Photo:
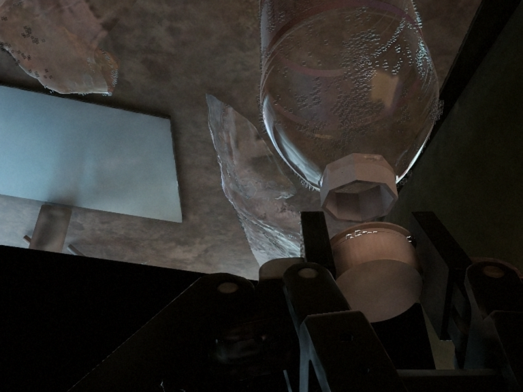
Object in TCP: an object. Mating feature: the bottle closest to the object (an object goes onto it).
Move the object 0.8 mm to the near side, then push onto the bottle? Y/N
No. That move goes the wrong way. Swing the object's rear end 7° left and 15° to the far side, pivoting on its leading end. Shift the object 0.8 mm to the far side. Then slide it straight on.
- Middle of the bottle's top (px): (359, 202)
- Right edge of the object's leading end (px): (417, 248)
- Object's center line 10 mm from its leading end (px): (375, 282)
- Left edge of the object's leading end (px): (318, 267)

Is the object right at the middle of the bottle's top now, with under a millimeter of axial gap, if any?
No
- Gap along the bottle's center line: 21.3 mm
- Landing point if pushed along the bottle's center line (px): (360, 201)
